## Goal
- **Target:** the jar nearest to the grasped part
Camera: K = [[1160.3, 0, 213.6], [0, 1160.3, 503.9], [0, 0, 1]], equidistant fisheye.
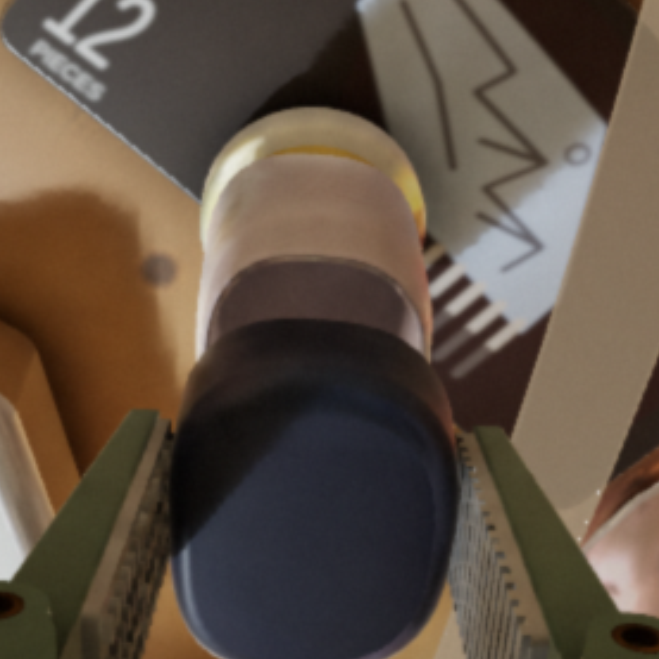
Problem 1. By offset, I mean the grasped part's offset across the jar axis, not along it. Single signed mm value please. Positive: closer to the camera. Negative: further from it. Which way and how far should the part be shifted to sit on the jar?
4.2
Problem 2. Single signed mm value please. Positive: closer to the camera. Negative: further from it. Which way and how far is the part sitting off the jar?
-4.2
